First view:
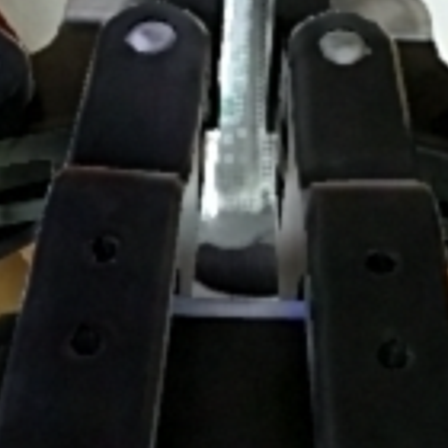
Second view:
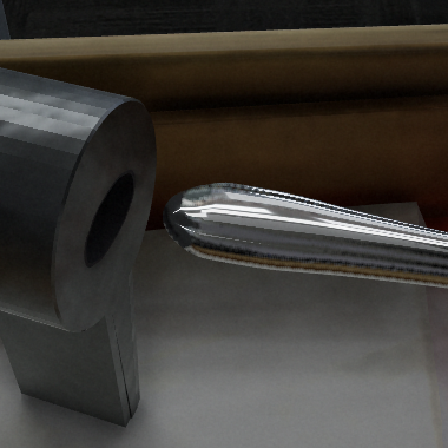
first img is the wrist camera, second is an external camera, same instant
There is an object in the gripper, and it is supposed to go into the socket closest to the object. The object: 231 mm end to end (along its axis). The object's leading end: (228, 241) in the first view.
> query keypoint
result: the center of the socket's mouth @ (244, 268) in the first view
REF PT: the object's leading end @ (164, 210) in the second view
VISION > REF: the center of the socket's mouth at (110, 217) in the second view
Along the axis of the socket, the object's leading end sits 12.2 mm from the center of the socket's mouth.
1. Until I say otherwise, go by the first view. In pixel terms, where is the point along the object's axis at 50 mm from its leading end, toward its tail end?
(239, 75)
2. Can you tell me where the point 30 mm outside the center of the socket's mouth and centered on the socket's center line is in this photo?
(253, 175)
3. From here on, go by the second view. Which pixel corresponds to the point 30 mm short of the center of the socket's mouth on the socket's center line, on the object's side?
(232, 249)
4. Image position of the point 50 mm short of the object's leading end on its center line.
(381, 252)
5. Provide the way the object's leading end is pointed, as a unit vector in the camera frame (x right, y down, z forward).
[-0.93, -0.19, 0.32]
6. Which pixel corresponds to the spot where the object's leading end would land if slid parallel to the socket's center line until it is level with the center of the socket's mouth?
(116, 197)
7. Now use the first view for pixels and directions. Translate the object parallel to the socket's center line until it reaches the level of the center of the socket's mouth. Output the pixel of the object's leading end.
(226, 276)
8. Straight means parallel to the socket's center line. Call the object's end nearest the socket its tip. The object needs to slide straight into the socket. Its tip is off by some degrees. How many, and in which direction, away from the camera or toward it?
5 degrees, away from the camera.
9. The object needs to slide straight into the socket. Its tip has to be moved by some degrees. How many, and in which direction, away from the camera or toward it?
5 degrees, toward the camera.
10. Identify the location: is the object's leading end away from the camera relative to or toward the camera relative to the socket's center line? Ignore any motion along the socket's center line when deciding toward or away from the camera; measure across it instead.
Toward
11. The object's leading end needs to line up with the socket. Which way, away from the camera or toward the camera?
Away
